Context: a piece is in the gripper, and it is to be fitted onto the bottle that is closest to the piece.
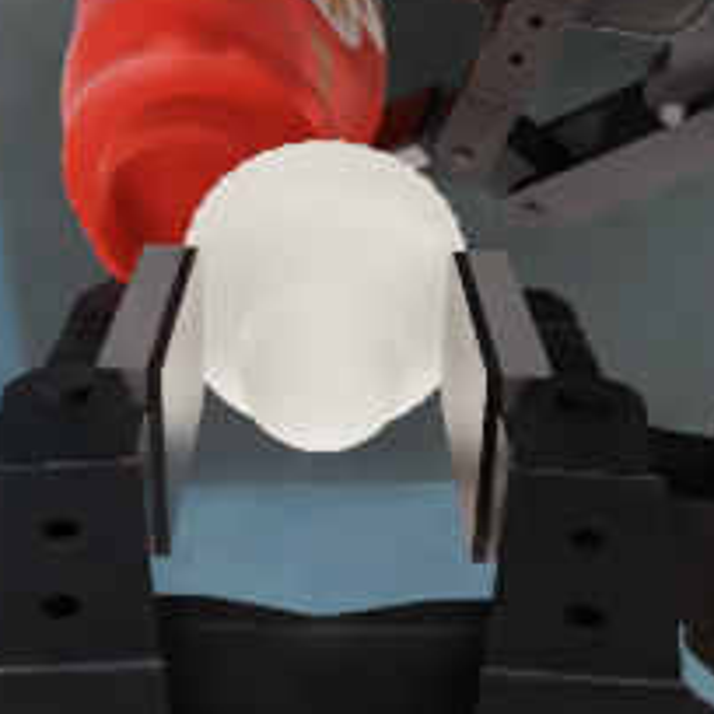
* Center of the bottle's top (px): [189, 223]
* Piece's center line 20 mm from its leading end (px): [322, 349]
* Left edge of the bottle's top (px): [85, 210]
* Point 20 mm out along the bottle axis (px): [173, 295]
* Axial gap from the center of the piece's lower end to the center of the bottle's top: 9.2 mm
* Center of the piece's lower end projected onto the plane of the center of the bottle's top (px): [325, 236]
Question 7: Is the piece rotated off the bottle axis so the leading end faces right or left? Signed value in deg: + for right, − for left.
0.2
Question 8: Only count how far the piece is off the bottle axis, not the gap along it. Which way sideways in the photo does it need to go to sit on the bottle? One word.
left
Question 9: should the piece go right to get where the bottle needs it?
no
